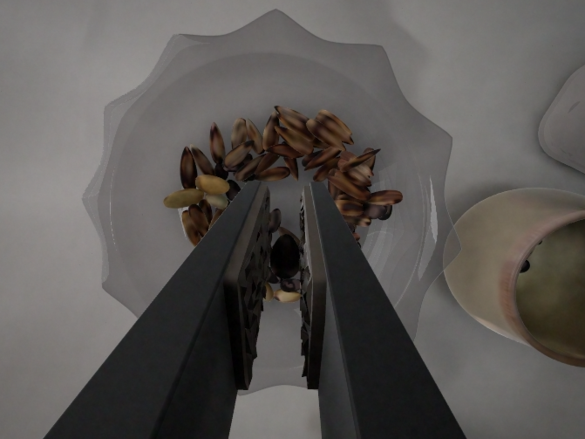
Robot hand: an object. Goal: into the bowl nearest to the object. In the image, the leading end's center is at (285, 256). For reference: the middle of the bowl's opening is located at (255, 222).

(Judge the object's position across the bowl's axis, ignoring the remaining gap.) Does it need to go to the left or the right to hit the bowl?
left
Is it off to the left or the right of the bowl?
right
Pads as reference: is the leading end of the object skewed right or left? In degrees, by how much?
Hard to tell from this view: somewhere between 26° left and 4° right. I'd look again from closer, or from another side.
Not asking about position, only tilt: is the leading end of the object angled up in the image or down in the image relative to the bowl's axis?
Down
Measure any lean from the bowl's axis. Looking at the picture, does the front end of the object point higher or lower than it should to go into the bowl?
lower
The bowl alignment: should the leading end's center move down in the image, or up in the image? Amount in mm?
Up, 6 mm
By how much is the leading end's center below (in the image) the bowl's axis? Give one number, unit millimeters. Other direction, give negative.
6
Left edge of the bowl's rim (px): (109, 219)
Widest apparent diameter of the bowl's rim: 324 px
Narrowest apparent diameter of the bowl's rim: 311 px
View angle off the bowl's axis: 18°
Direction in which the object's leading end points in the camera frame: [-0.07, 0.23, 0.97]
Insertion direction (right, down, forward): [0.12, -0.12, 0.98]
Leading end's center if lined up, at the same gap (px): (226, 236)
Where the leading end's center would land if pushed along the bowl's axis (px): (298, 236)
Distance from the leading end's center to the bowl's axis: 21 mm
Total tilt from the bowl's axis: 23°
